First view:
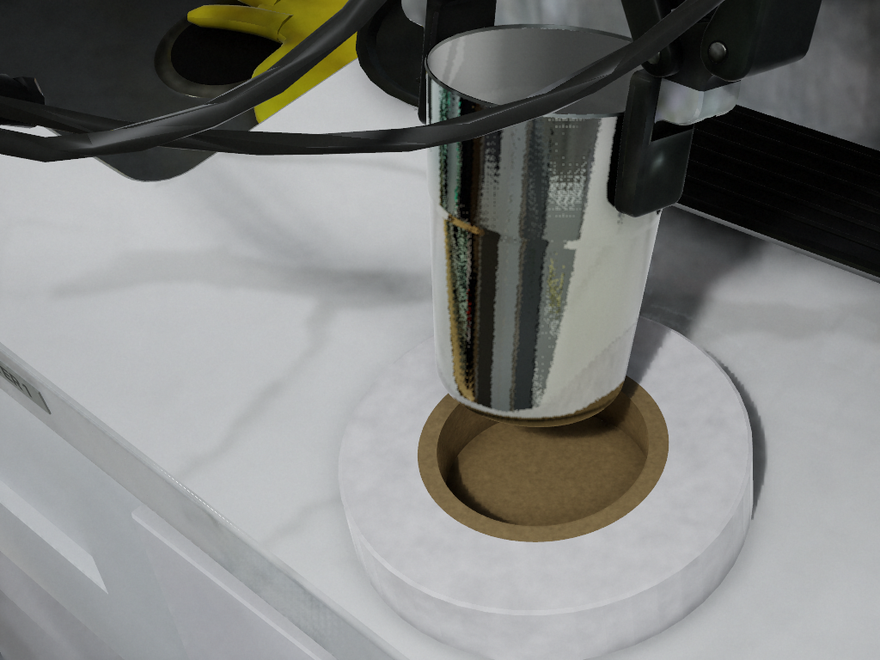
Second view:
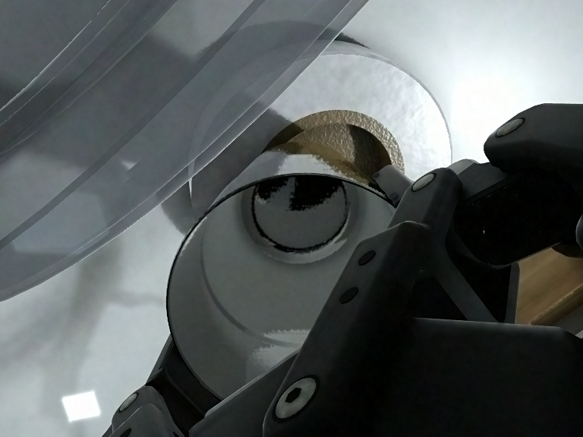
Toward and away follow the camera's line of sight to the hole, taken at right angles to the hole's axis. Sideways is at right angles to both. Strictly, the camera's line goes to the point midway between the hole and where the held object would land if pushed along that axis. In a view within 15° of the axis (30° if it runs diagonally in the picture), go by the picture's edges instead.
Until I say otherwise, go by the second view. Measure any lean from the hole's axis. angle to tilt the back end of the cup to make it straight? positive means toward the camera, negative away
-16°
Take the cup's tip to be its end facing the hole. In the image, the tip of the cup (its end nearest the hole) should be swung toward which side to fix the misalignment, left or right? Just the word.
left
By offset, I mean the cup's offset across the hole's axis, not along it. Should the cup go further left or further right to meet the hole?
right
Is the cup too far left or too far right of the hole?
left
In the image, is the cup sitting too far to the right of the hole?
No
